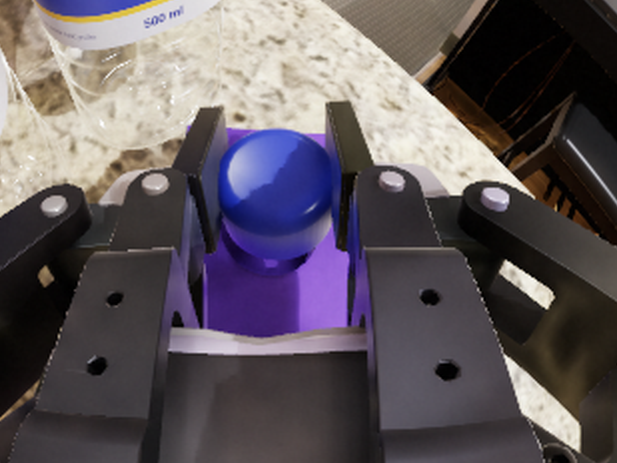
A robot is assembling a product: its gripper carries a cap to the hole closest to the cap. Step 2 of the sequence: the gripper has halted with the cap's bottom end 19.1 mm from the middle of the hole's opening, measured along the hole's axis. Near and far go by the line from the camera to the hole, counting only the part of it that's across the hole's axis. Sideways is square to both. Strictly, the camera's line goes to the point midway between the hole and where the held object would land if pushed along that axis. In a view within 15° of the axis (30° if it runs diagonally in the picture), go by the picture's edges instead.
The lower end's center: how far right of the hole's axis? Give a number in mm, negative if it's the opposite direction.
-0.4

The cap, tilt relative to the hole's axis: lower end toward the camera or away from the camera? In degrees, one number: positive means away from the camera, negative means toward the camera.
-2

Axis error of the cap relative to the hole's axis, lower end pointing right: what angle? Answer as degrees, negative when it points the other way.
14

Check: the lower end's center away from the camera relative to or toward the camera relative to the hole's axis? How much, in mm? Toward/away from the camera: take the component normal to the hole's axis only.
0.4 mm toward
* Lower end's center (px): (278, 208)
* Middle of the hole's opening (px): (270, 226)
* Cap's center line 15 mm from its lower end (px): (275, 181)
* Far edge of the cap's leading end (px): (300, 166)
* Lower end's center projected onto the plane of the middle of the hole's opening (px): (269, 226)
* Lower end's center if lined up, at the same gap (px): (280, 208)
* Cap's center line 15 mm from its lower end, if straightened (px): (287, 189)
